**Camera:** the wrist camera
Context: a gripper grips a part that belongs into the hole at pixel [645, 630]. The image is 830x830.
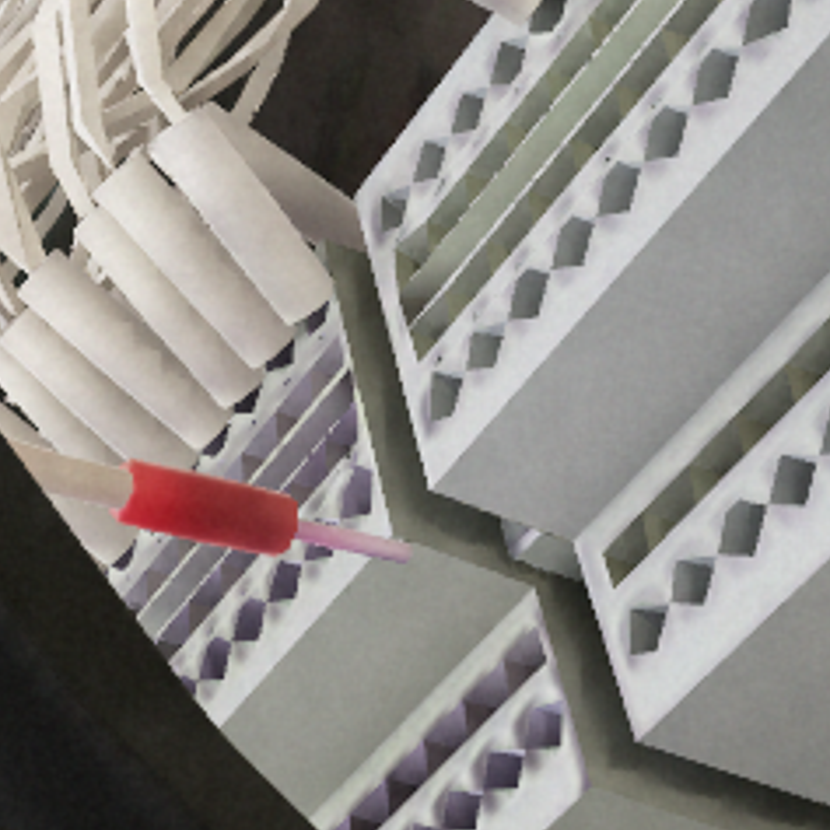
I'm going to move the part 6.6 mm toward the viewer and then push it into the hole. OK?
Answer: No. That move goes the wrong way. Tilt the part's rear end 5° away from the viewer, pivoting on its leading end. Shift the part 6.6 mm away from the viewer. Then push it straight in.
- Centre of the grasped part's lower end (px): [407, 555]
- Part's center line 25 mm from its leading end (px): [65, 428]
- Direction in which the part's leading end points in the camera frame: [0.88, 0.33, 0.35]
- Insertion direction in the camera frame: [0.91, 0.32, 0.28]
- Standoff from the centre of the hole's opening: 22.4 mm
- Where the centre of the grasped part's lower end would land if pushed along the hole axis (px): [702, 657]
